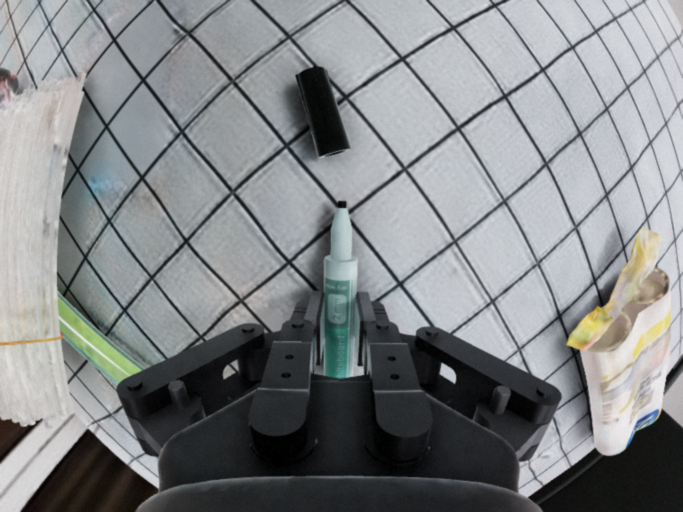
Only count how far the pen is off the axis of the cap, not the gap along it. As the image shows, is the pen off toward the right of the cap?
No
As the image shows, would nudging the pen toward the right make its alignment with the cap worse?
No
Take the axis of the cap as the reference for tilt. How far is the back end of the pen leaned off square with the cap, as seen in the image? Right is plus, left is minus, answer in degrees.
-17°
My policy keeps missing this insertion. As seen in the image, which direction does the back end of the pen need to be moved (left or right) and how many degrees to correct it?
Right, 17 degrees
